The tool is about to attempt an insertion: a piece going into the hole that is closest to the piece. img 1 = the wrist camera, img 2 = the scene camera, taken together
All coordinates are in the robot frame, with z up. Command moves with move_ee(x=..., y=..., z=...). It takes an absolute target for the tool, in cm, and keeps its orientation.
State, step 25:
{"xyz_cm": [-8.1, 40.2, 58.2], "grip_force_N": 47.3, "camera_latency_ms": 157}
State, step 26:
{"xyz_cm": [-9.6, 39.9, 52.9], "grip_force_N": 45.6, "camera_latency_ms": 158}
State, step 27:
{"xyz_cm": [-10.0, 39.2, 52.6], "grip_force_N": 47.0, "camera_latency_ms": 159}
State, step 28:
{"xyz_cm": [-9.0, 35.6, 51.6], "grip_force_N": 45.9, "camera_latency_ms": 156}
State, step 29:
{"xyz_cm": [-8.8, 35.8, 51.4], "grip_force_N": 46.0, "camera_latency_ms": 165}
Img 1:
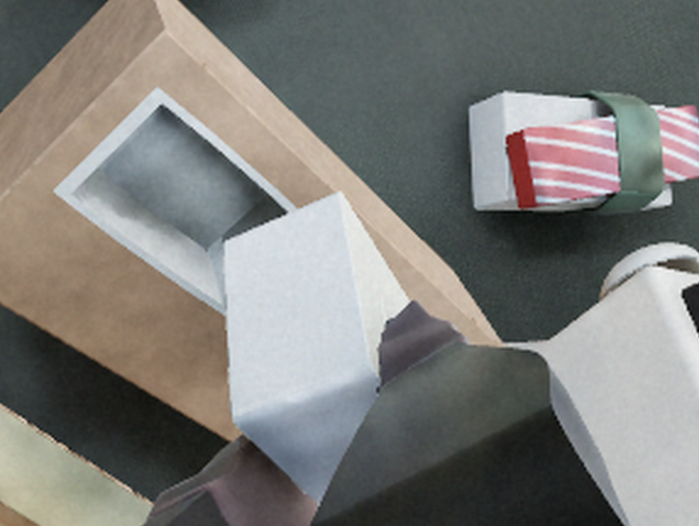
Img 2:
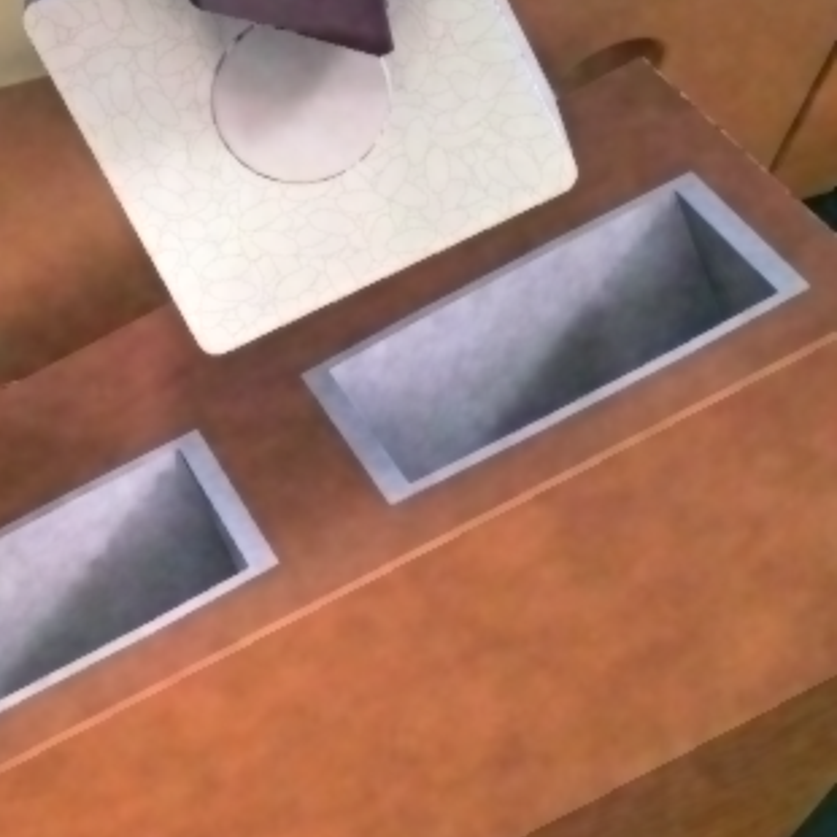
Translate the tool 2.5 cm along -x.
move_ee(x=-11.3, y=35.8, z=51.4)

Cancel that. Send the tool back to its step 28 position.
move_ee(x=-9.0, y=35.6, z=51.6)

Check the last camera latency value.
165 ms
